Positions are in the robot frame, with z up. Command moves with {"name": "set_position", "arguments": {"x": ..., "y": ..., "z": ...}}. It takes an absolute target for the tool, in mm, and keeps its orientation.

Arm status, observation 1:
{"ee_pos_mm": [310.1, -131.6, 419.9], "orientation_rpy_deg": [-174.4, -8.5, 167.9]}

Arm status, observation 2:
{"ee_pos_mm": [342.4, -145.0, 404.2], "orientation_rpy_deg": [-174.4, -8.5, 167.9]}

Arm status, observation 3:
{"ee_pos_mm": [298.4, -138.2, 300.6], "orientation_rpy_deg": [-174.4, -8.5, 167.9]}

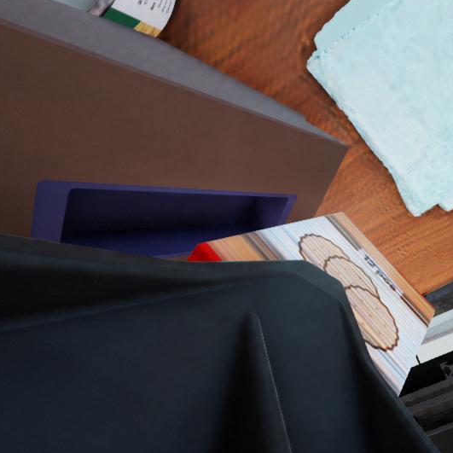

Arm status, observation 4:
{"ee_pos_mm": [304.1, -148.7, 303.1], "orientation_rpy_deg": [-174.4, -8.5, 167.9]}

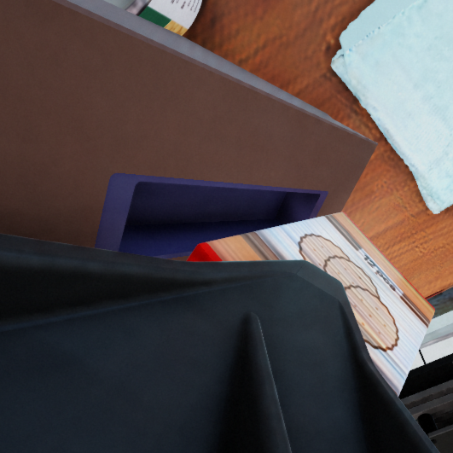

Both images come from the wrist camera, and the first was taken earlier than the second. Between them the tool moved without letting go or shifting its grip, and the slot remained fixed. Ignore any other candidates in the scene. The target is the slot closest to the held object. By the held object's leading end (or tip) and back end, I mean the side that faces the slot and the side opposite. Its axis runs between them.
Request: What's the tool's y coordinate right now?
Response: -148.7 mm
